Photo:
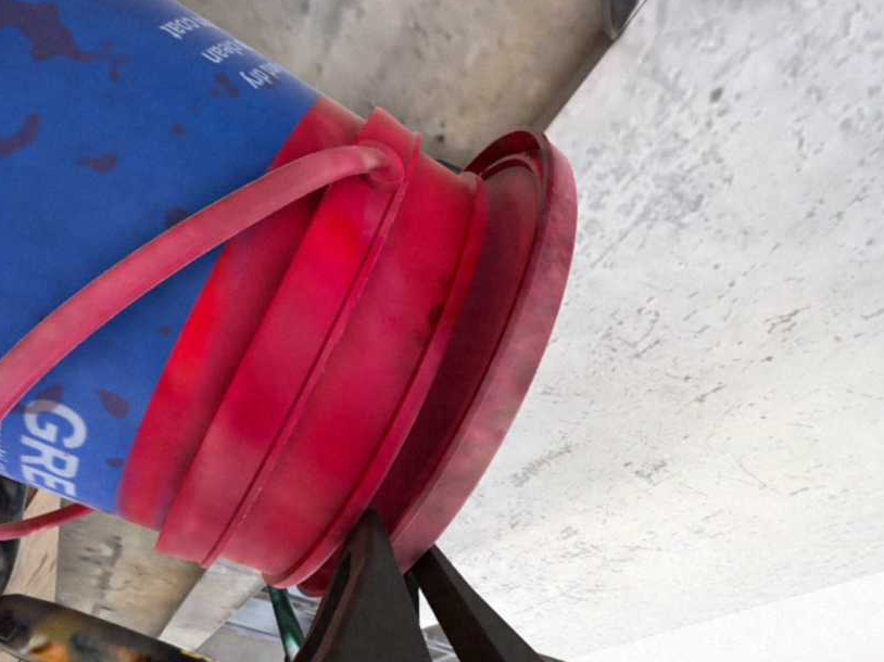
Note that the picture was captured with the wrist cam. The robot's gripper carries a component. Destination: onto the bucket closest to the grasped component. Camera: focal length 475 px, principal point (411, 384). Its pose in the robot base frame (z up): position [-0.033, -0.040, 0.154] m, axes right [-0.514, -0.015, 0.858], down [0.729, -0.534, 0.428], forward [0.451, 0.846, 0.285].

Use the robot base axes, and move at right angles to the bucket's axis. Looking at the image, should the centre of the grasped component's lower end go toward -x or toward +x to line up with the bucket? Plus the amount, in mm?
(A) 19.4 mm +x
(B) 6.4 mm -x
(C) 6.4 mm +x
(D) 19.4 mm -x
A
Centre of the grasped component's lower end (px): (390, 351)
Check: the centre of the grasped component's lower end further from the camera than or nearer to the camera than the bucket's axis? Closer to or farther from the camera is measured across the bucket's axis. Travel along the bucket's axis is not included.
Nearer
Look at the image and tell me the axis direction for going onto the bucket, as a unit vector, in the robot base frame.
[0.00, 0.00, -1.00]
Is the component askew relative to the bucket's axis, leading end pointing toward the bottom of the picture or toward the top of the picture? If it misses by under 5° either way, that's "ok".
ok
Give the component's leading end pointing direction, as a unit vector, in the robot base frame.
[0.01, -0.02, -1.00]
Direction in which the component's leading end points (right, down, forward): [-0.86, -0.41, -0.30]
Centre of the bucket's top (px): (364, 375)
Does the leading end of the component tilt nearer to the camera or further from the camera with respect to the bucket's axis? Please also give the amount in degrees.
Nearer, 0.6°
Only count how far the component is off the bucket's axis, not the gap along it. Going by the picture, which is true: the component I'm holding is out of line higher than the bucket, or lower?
higher
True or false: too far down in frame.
False
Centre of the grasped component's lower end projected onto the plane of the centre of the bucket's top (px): (383, 348)
